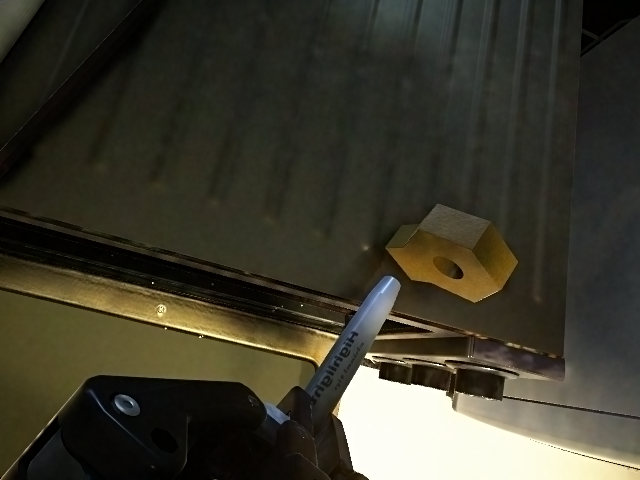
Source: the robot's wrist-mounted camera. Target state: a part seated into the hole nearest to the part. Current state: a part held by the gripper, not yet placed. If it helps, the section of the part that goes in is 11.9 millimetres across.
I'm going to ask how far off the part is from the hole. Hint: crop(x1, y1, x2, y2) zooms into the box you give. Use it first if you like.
crop(310, 210, 480, 380)
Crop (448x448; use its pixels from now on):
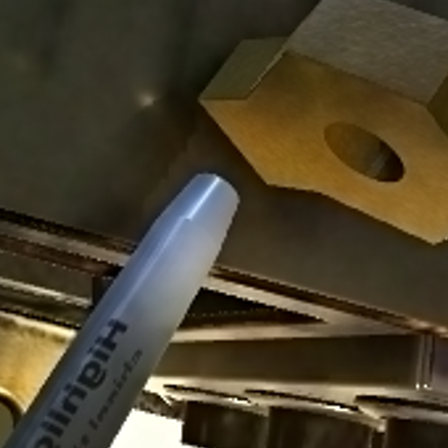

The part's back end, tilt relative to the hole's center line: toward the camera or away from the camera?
toward

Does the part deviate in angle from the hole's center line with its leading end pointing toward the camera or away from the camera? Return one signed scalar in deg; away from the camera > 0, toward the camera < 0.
11

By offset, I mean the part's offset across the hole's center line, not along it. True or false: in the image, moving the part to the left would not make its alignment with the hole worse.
False

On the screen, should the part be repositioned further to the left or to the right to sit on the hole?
It should be repositioned further to the right.

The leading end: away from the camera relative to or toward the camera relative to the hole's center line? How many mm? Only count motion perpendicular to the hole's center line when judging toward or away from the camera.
6.3 mm away

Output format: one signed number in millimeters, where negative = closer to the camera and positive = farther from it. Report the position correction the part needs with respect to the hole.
-6.3

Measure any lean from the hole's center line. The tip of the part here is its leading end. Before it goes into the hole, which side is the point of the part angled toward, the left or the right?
It's angled toward the left.

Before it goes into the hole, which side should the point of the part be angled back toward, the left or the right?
It should be angled back toward the right.

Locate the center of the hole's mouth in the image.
(363, 152)

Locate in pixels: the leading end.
(216, 190)

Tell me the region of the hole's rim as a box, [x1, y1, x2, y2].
[323, 122, 404, 182]

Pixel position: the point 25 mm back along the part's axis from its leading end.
(151, 294)

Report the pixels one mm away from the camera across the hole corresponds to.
2.6

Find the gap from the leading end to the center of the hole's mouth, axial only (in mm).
19.8

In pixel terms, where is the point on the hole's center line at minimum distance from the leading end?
(306, 236)

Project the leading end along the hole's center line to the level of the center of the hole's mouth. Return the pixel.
(274, 111)
